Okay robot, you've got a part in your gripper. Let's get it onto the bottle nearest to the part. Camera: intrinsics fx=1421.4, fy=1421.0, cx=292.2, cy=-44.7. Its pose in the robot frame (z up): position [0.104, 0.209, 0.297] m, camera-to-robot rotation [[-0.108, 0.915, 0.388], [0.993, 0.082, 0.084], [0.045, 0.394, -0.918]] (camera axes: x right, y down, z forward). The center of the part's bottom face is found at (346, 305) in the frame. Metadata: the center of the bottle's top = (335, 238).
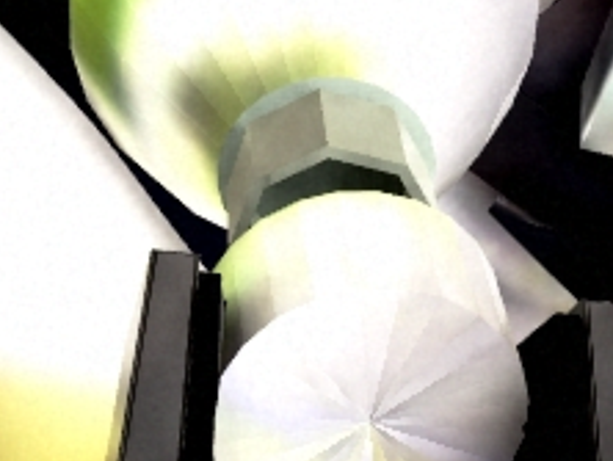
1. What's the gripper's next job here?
Tilt the part's tail end 3 degrees left, pivoting on its leading end. Shift the part 4.5 mm away from the camera. Then push it straight on.
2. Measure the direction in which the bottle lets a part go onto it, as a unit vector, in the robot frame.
[0.00, 0.00, -1.00]
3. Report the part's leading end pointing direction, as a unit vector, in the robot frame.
[0.01, -0.04, -1.00]
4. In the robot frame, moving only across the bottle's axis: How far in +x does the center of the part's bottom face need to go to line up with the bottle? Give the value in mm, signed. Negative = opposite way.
4.4
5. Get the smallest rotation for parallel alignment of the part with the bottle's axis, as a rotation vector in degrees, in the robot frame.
[3, 0, 0]
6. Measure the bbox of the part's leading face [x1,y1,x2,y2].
[202, 182, 488, 419]
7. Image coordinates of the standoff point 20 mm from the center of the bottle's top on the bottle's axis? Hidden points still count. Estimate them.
(350, 357)
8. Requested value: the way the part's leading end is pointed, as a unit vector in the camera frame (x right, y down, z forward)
[-0.09, -0.39, 0.92]
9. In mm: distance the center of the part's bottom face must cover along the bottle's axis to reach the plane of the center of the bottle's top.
17.8 mm
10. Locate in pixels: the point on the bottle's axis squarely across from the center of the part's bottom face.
(348, 343)
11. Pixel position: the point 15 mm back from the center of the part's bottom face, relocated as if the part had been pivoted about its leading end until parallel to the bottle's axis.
(359, 412)
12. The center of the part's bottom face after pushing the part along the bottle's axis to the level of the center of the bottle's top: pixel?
(333, 204)
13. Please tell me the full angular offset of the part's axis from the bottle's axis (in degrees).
3 degrees
